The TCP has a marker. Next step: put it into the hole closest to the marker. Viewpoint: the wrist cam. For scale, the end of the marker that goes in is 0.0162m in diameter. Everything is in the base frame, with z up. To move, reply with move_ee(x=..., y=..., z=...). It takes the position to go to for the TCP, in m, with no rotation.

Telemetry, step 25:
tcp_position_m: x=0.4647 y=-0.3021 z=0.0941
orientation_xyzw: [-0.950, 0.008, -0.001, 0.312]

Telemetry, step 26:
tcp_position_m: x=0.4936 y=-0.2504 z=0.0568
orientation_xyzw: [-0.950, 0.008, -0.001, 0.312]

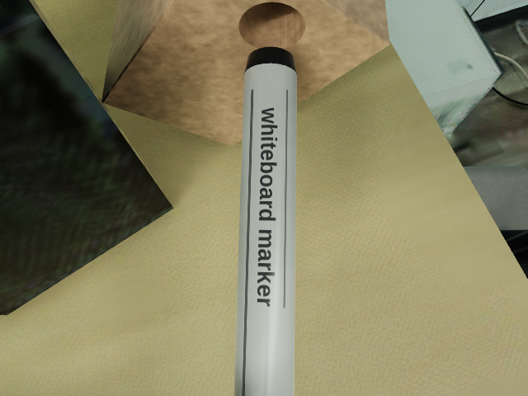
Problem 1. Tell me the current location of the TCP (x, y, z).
x=0.4936 y=-0.2504 z=0.0568
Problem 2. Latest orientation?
[-0.950, 0.008, -0.001, 0.312]
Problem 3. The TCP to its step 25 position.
move_ee(x=0.4647, y=-0.3021, z=0.0941)
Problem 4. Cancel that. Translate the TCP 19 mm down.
move_ee(x=0.4936, y=-0.2504, z=0.0378)
